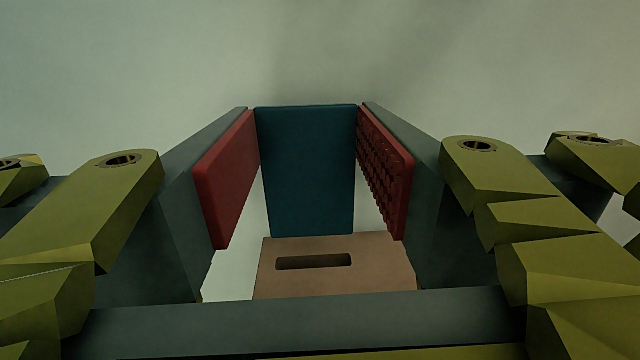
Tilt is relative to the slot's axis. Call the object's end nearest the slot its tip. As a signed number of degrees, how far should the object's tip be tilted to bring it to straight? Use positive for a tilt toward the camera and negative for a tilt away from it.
-5°

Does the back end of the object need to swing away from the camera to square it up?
No

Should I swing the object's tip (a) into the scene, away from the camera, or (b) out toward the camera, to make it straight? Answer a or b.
a

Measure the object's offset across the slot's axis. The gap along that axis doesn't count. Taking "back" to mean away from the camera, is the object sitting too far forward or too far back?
too far forward

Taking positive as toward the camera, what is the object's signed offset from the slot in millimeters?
+10 mm
